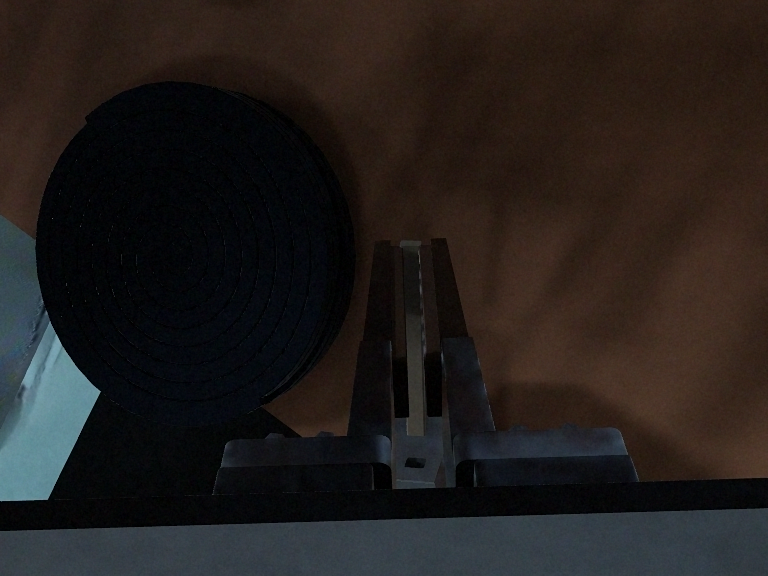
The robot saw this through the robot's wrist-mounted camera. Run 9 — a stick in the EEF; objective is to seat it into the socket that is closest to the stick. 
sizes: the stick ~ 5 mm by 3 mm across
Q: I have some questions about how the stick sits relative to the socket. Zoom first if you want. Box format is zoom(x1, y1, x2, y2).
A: zoom(340, 310, 530, 500)
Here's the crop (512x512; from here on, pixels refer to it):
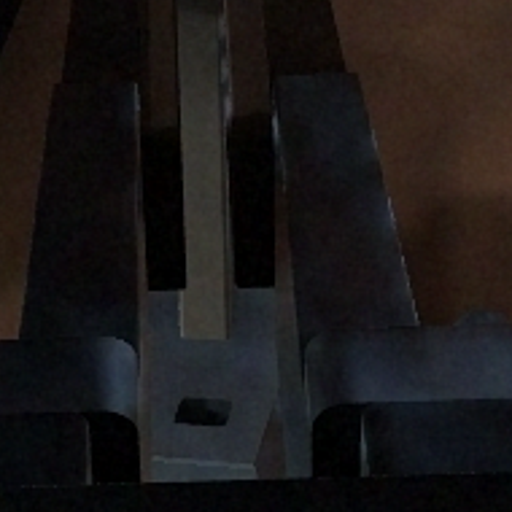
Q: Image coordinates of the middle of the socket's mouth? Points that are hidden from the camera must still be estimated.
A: (203, 411)
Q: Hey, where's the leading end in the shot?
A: (206, 329)
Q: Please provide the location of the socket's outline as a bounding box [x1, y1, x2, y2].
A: [172, 396, 234, 427]
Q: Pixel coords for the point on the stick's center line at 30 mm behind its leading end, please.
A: (198, 74)
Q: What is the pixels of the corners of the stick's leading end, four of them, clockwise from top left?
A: (183, 319), (232, 322), (229, 340), (180, 337)
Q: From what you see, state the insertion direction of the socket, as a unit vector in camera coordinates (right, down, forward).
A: [0.21, 0.82, 0.53]
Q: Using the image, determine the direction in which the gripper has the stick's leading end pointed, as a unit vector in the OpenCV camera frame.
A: [0.04, 0.89, 0.46]
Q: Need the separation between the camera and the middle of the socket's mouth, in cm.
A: 23.8 cm
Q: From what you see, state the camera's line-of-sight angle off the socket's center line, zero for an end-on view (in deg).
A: 46°
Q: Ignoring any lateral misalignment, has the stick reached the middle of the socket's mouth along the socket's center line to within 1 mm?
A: no
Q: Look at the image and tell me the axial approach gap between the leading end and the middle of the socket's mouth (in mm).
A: 9 mm
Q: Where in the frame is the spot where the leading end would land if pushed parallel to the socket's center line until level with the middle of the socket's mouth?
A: (222, 394)
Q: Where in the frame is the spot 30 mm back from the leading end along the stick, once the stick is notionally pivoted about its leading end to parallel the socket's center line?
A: (146, 95)
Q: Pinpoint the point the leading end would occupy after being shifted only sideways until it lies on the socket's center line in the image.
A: (186, 347)
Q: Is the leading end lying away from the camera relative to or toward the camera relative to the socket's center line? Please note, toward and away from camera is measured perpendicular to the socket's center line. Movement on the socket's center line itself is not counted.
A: away
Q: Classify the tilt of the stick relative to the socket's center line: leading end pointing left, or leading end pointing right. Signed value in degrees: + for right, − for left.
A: -10
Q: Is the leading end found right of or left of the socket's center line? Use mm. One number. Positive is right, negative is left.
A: 2
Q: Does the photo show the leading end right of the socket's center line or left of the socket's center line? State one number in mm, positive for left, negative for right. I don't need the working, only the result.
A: -2
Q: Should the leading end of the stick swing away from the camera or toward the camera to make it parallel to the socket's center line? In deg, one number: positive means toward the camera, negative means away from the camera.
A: -4
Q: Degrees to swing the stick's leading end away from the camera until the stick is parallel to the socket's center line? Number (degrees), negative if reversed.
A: 4
